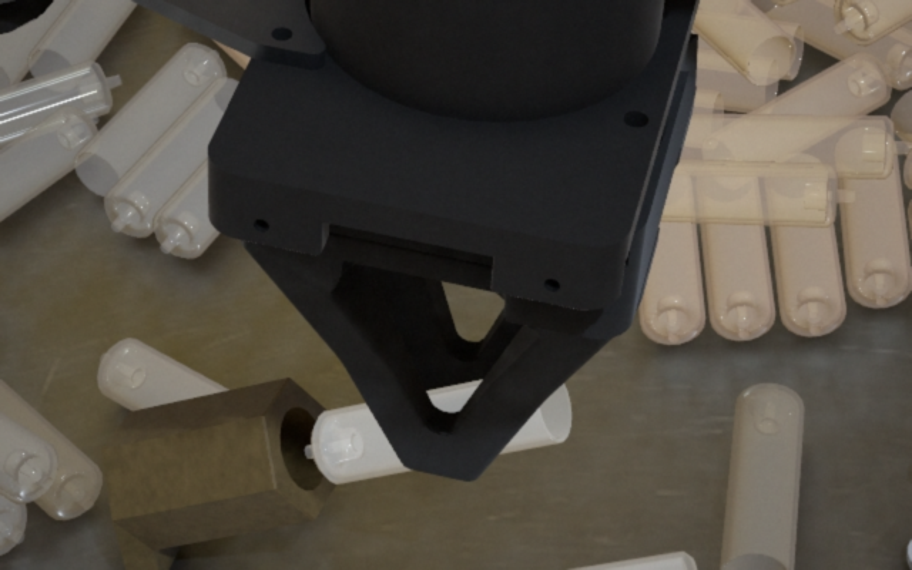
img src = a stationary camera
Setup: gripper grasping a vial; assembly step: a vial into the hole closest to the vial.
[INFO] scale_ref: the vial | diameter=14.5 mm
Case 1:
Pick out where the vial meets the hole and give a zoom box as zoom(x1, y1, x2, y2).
zoom(180, 320, 420, 560)
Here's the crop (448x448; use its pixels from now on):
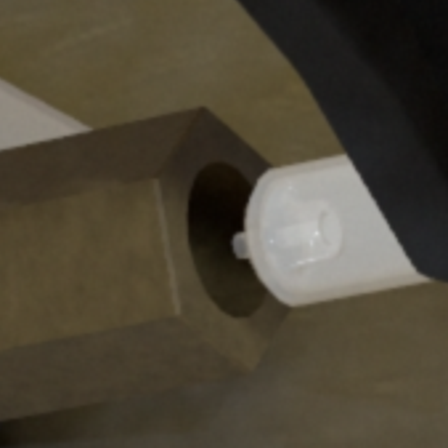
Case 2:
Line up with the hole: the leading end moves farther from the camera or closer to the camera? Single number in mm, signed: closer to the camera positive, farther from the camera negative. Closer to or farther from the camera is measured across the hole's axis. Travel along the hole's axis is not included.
-7
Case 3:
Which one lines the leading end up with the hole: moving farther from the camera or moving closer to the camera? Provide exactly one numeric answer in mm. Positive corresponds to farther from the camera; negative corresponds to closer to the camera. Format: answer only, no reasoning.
7
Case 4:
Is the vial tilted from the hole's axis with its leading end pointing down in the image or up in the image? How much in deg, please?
0.2° up
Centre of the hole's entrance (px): (229, 239)
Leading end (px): (239, 246)
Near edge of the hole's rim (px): (189, 247)
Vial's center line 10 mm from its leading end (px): (321, 230)
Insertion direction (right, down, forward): [-0.87, 0.20, 0.45]
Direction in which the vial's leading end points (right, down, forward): [-0.87, 0.19, 0.45]
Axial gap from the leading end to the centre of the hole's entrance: 5 mm
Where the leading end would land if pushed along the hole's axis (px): (199, 254)
